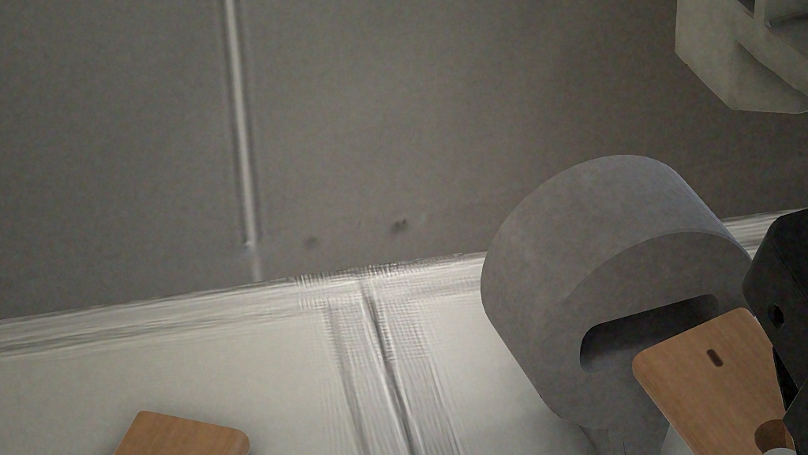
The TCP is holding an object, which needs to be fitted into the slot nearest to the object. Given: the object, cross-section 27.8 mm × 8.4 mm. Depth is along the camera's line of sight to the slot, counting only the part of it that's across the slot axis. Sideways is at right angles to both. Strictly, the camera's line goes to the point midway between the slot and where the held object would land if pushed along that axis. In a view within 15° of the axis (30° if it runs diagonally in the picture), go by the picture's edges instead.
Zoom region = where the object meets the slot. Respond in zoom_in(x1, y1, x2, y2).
zoom_in(468, 115, 808, 455)
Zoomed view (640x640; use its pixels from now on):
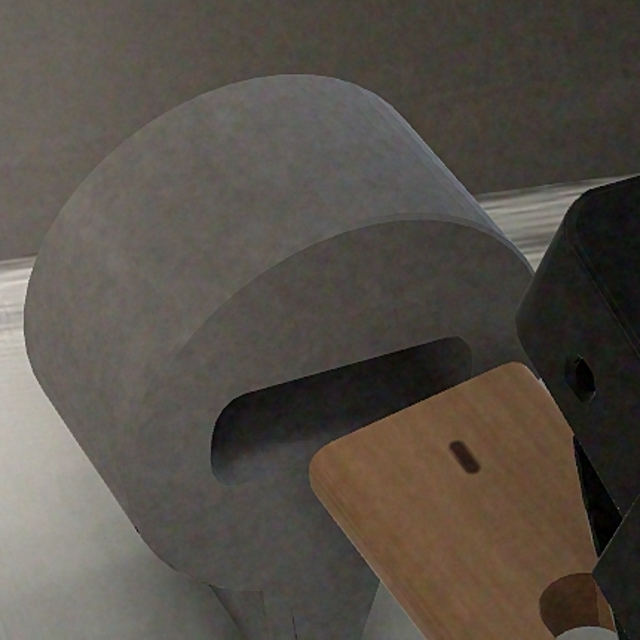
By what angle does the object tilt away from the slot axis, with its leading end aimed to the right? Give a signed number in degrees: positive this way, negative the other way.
-1
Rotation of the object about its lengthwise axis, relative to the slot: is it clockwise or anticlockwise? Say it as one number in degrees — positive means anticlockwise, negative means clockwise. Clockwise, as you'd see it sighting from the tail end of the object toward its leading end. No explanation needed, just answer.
11
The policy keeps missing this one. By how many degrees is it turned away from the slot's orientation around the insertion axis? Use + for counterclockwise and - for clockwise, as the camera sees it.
11°
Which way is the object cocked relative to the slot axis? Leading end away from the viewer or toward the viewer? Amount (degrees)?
1 deg away
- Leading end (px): x=420, y=429
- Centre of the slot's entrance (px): x=342, y=411
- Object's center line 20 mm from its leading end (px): x=512, y=542
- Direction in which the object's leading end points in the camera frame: [-0.37, -0.55, 0.75]
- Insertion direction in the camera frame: [-0.37, -0.57, 0.74]
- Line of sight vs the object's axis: 50 deg
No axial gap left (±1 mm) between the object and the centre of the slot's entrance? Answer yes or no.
No
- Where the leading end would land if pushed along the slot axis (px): x=383, y=382
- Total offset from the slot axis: 5.6 mm
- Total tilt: 1 deg
